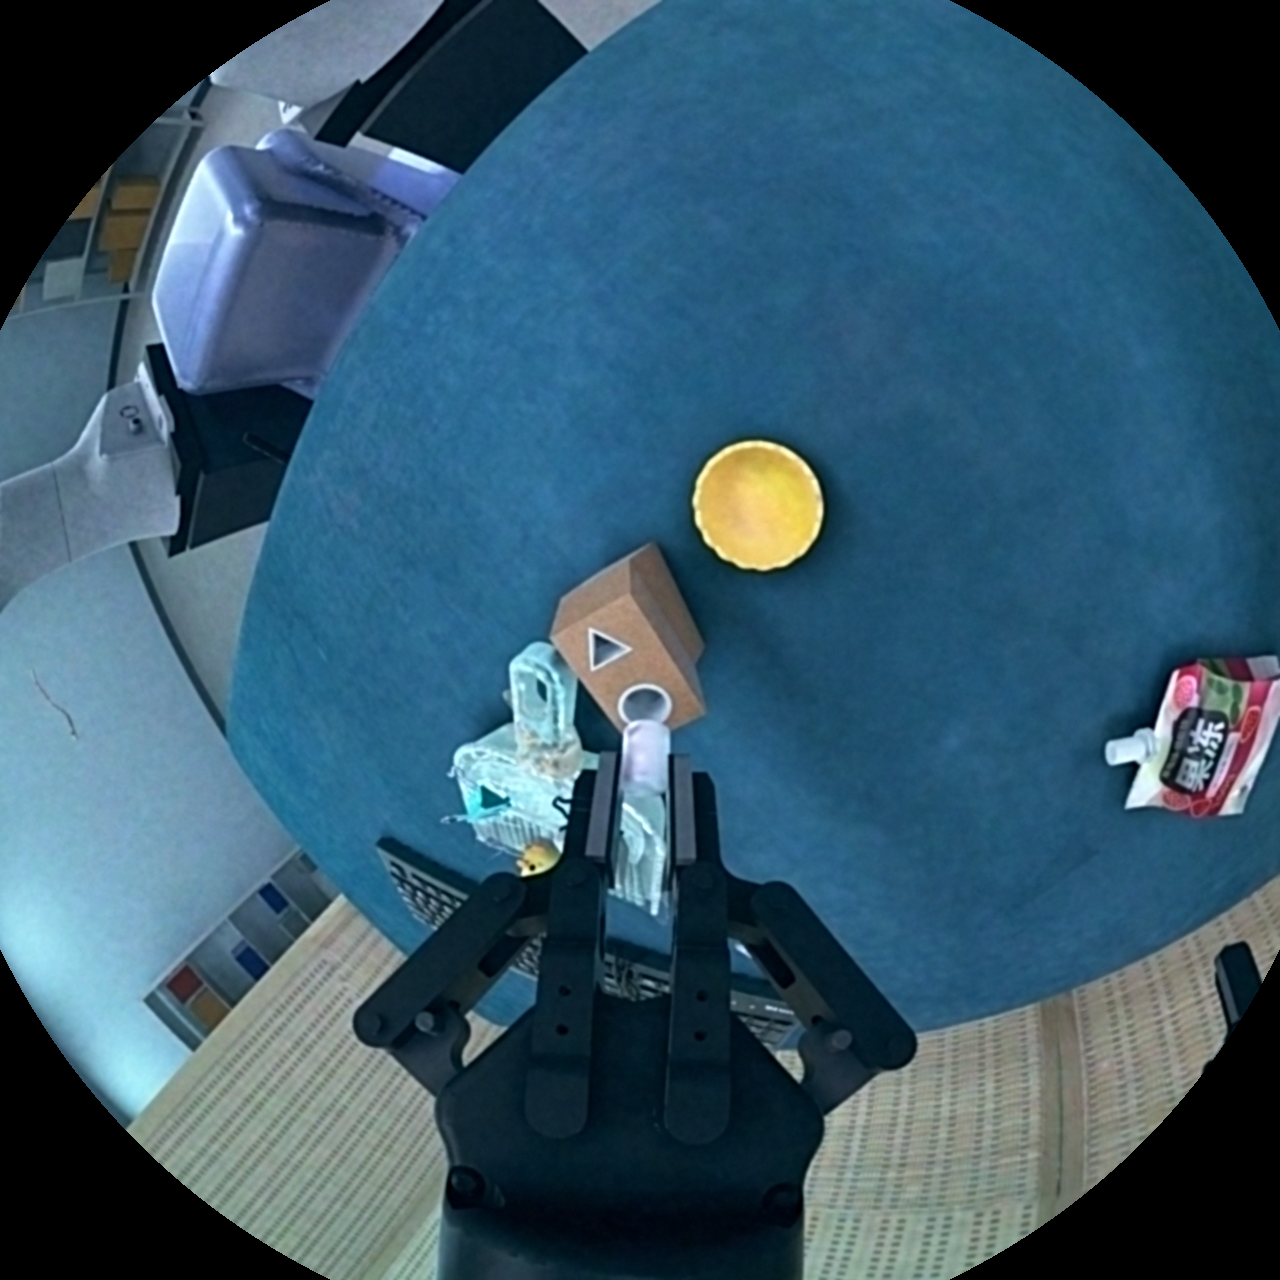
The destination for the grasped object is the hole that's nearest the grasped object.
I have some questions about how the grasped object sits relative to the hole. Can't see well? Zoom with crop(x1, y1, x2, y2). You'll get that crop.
crop(570, 670, 740, 840)
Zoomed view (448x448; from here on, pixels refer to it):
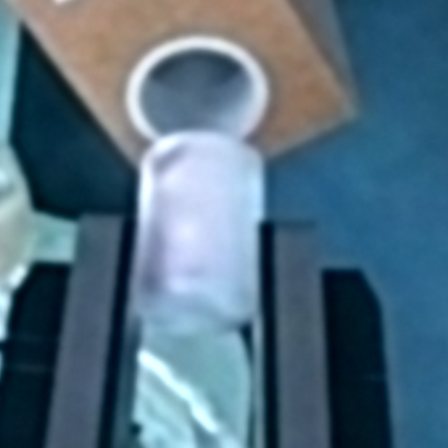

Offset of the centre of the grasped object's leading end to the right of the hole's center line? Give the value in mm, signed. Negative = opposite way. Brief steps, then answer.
Leading end at (203, 158), hole at (197, 97)
Gap along the axis ≈ 13.5 mm
Pushed straight in, it lands at (198, 96)
Its miss has a component of 1.2 px right
Scale that way ≈ 7.56 px/mm
Offset = 1.2 / 7.56 = 0.2 mm
Answer: 0.2

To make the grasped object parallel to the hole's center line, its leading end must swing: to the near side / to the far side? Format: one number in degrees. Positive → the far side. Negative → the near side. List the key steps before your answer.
If it were straight, the grasped object would be seen about 37° from end-on
It's seen about 59° from end-on
Its back end leans 59 - 37 = 22° to the far side, so its leading end points to the near side
Answer: 22

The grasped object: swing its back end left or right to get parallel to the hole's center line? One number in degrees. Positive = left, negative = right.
-6
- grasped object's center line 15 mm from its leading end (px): (198, 267)
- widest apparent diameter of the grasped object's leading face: 119 px
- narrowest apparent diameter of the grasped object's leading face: 61 px
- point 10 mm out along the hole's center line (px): (200, 142)
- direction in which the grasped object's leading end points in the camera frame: [0.04, -0.75, 0.66]
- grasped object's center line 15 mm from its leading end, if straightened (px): (209, 236)
